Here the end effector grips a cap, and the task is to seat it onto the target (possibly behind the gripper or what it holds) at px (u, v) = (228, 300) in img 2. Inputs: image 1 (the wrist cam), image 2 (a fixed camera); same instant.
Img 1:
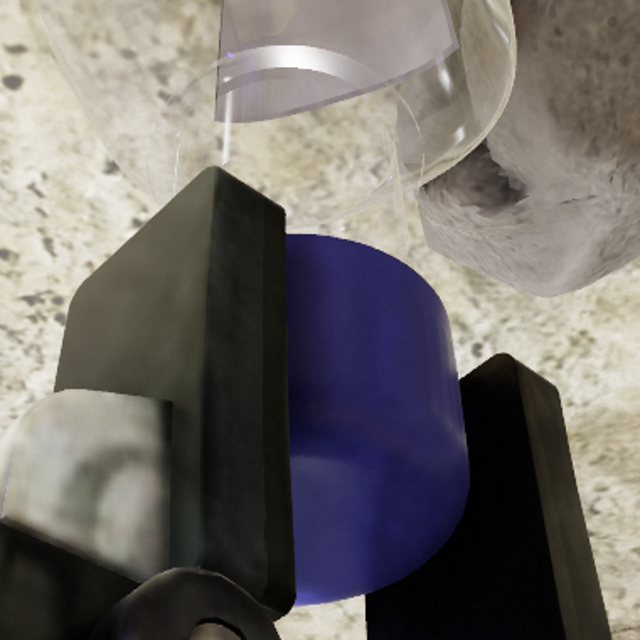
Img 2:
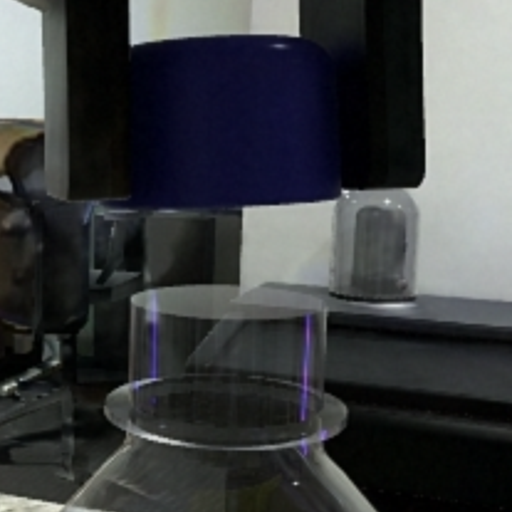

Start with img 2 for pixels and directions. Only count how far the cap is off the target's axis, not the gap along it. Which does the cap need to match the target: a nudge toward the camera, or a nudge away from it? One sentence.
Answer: It needs a nudge toward the camera.

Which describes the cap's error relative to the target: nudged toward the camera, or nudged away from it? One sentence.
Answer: It's nudged away from the camera.

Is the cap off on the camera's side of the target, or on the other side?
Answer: the other side

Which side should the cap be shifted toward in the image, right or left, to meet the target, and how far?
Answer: Right, 2 mm

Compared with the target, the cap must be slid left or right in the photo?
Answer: Right

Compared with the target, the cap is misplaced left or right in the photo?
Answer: Left

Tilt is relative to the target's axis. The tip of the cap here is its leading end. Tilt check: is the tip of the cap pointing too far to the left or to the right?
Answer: right

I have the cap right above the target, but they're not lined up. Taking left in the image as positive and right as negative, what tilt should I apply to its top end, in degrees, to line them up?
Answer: -4°

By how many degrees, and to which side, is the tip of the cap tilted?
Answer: 4° to the right

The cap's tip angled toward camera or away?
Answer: toward

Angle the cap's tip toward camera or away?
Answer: away
